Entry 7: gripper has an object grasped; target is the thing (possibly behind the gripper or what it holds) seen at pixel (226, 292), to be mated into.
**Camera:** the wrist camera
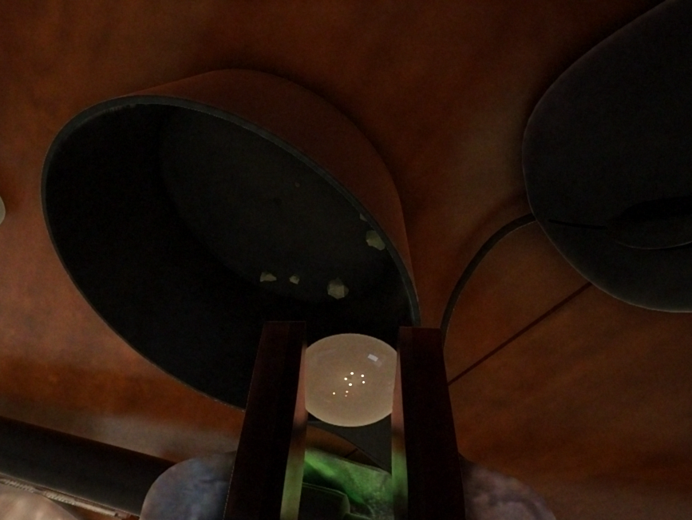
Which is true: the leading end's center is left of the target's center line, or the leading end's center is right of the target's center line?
Right
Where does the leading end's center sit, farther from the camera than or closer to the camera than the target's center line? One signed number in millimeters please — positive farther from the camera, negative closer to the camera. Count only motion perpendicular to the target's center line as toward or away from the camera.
-17.2
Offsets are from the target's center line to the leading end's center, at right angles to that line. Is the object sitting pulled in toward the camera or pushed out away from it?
Pulled in toward the camera, 17.2 mm.
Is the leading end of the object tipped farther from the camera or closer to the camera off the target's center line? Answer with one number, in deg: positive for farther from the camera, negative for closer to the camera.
5
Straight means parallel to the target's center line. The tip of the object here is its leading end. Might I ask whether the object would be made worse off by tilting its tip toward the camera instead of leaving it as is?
No
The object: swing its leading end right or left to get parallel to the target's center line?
Right
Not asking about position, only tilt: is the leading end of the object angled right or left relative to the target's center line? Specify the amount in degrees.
Left, 11 degrees
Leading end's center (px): (350, 363)
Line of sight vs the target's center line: 48 degrees
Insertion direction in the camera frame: [0.30, -0.66, 0.69]
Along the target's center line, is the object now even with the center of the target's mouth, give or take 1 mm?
No
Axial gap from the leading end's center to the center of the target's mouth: 19.0 mm
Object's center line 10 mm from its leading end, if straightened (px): (336, 406)
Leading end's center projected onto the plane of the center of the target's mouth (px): (371, 294)
